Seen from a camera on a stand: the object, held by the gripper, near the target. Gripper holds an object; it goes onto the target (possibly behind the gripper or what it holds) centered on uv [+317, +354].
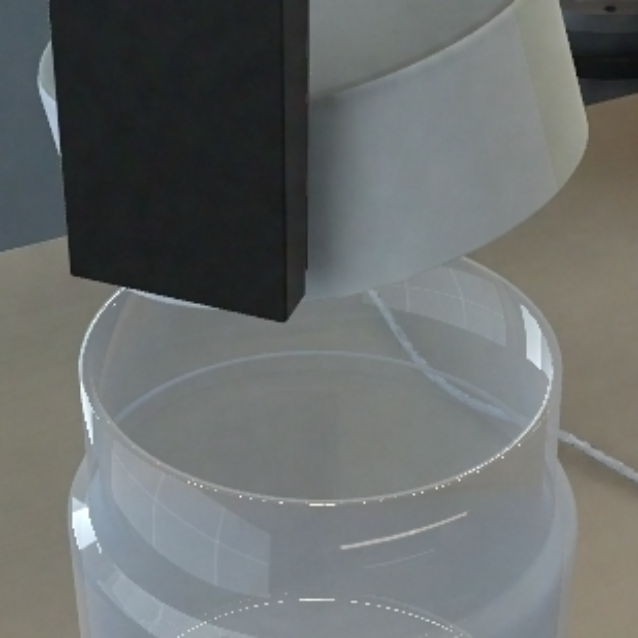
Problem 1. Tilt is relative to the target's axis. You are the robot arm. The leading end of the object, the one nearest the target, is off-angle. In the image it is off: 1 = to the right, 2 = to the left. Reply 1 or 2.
1
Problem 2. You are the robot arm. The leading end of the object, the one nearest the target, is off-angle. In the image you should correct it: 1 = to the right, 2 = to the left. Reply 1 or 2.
2
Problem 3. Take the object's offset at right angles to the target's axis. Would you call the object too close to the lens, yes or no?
No
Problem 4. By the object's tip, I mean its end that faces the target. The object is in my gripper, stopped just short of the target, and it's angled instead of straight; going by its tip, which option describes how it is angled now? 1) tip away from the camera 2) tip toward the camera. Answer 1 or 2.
2
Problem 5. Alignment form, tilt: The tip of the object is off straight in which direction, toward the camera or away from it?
The tip is off straight by 5.2° toward the camera.
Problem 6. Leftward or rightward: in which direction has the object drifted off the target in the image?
Rightward
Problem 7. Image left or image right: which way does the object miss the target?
Image right
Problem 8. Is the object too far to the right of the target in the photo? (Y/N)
Y
